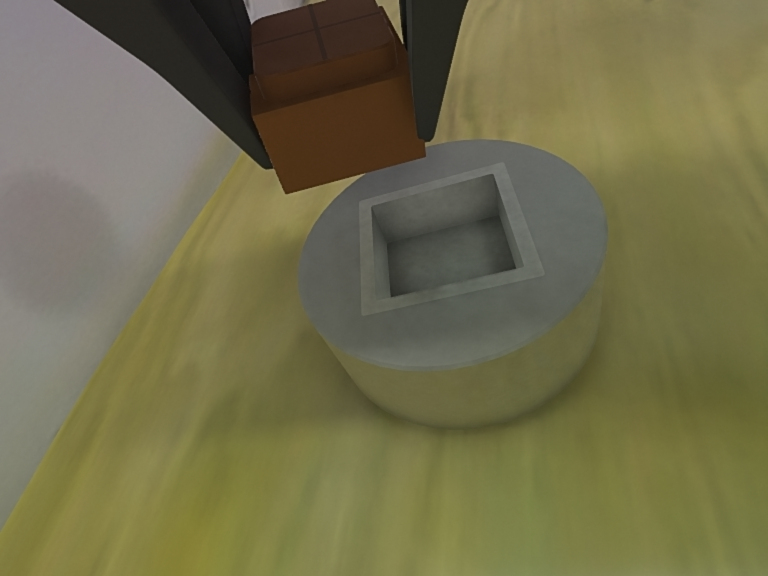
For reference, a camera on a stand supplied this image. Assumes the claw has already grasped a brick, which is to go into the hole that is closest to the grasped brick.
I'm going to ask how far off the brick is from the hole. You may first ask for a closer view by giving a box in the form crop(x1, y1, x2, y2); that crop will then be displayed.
crop(210, 0, 650, 440)
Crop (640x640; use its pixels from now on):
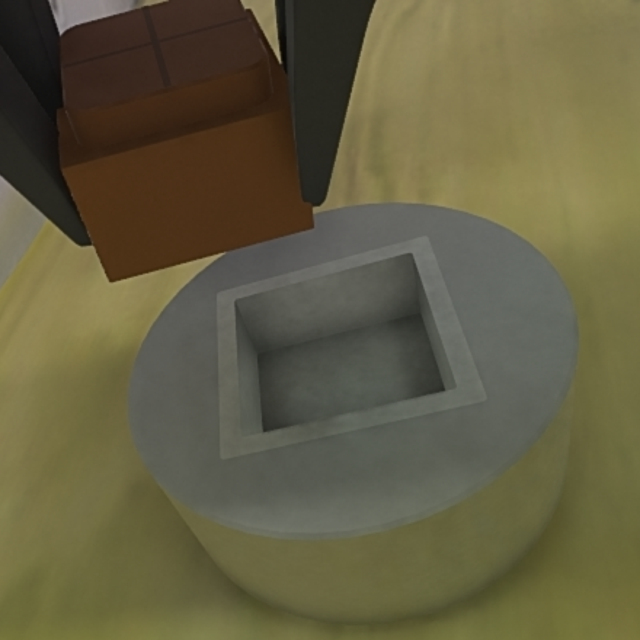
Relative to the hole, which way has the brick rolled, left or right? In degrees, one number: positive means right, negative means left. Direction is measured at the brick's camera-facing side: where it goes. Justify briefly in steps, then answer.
Across its lower end, its midline runs from (101, 221) to (289, 171)
Matched to the hole, that would run from (101, 212) to (292, 179)
So it's rolled about 9° right
Answer: 9
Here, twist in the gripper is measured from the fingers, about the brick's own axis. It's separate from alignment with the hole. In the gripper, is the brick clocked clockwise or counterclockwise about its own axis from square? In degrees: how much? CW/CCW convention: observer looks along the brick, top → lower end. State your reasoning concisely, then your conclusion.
Across its lower end, its midline runs from (101, 221) to (289, 171)
Square in the fingers, that would run from (101, 212) to (292, 179)
So it's rolled about 9° counterclockwise
Answer: 9 degrees counterclockwise
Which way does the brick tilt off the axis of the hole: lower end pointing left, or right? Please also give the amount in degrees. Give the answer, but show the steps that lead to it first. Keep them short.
Lower end at (195, 196)
20 mm back along its center line: (163, 74)
If it were straight, that would be at (146, 75)
The difference has a component of 17.5 px right
At about 7.11 px/mm, that's 17.5 / 7.11 = 2.5 mm
Its top leans asin(2.5 / 20) = 7° that way, so its lower end points left
Answer: 7 degrees left
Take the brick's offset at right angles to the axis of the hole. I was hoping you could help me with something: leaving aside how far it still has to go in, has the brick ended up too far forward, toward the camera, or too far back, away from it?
back
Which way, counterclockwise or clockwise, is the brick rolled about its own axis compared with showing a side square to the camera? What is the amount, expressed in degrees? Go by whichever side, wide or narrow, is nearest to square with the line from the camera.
1 degree counterclockwise
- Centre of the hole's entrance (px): (332, 338)
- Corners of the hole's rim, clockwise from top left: (234, 299), (411, 251), (457, 388), (241, 437)
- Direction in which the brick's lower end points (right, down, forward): [0.16, 0.60, 0.79]
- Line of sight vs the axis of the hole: 46 degrees
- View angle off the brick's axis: 57 degrees
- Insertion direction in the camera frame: [0.29, 0.61, 0.74]
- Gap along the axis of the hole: 21.0 mm
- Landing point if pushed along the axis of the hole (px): (235, 292)
